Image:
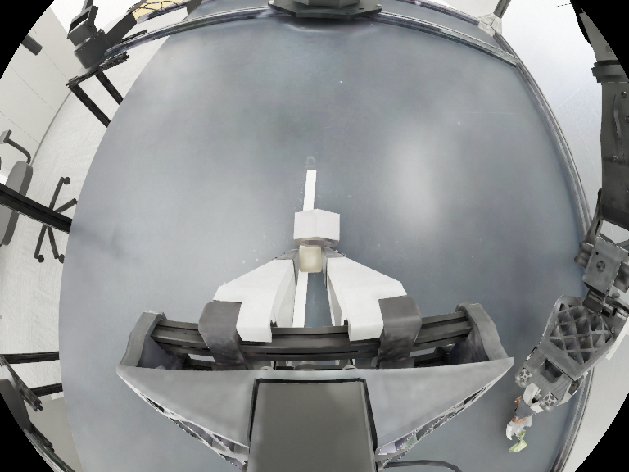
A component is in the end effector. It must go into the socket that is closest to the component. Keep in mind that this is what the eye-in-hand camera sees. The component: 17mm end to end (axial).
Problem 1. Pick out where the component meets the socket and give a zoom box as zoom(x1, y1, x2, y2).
zoom(250, 190, 350, 290)
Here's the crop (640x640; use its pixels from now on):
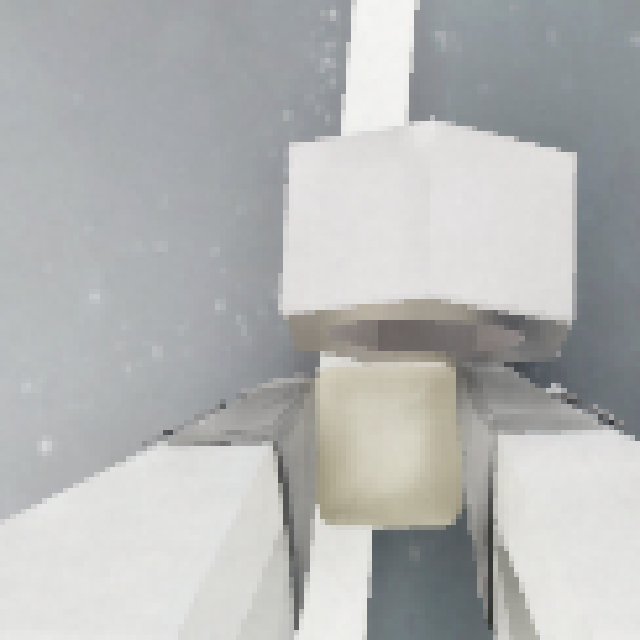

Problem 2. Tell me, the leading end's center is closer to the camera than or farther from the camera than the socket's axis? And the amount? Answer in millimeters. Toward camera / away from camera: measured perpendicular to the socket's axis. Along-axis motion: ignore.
Can't tell exactly from this view: somewhere between 4 mm farther and 15 mm farther. A closer look or another angle would help.
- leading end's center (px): (386, 366)
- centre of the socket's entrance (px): (426, 337)
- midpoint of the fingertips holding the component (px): (387, 397)
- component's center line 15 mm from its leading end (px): (390, 505)
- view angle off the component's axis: 78°
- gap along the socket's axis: 2 mm
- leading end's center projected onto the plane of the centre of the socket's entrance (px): (387, 352)
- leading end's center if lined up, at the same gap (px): (425, 352)
